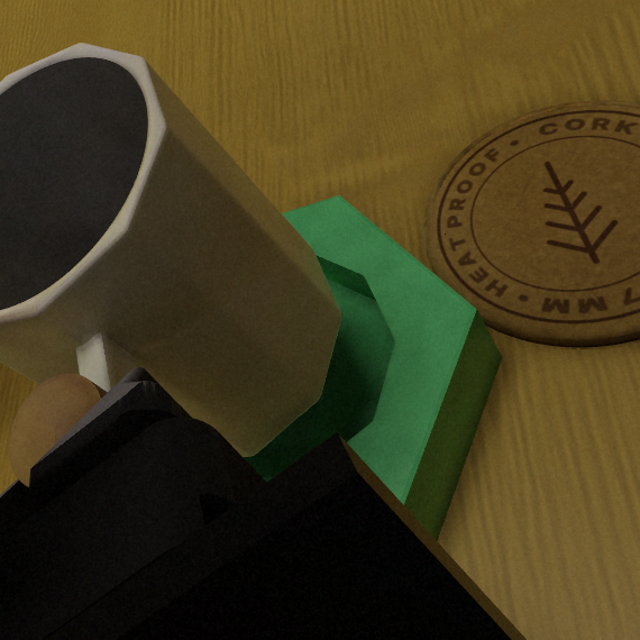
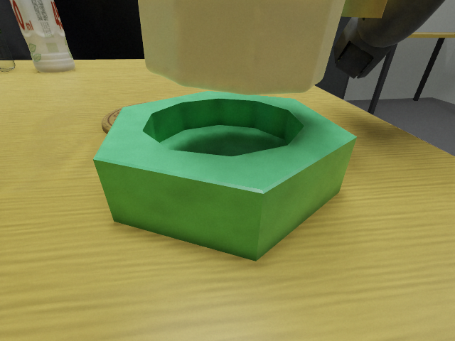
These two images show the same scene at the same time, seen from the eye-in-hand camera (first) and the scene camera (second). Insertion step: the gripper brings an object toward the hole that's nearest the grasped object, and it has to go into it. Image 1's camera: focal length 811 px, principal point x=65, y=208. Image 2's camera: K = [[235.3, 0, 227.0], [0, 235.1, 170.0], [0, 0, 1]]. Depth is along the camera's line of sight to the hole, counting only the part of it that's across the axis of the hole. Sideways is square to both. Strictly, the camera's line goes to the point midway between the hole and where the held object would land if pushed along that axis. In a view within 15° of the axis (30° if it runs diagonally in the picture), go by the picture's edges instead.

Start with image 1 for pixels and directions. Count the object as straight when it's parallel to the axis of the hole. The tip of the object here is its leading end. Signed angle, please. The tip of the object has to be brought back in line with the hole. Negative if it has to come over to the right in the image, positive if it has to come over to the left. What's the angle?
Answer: 4°
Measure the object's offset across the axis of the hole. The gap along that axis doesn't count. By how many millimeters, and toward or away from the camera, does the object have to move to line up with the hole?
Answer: 1.1 mm away from the camera.
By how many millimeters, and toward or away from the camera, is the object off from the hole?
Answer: 1.1 mm toward the camera.
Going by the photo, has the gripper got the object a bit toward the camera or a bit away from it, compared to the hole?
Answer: A bit toward the camera, 1.1 mm.
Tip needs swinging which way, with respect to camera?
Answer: Toward the camera.
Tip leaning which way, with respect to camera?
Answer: Away from the camera.
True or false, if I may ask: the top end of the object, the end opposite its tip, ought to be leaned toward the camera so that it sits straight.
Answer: False
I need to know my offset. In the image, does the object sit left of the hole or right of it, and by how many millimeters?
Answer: Left of it, 6.6 mm
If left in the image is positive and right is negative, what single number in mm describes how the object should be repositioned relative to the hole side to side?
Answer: -6.6 mm
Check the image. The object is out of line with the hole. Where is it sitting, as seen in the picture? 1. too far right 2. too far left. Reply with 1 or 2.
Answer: 2
